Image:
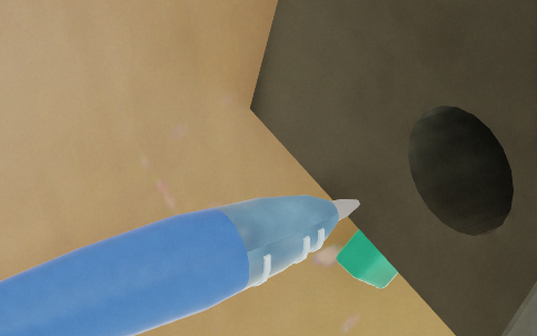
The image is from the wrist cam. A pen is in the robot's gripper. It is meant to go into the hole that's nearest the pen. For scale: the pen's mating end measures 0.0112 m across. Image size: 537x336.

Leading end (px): [357, 202]
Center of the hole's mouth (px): [457, 171]
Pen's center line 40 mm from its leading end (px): [63, 306]
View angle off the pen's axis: 56°
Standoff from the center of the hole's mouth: 9 mm
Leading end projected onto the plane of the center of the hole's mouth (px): [413, 182]

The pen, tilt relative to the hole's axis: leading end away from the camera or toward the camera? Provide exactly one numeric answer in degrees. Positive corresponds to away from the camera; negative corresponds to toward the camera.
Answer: -1

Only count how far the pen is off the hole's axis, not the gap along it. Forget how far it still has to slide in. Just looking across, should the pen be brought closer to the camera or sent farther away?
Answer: closer
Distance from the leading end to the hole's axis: 8 mm
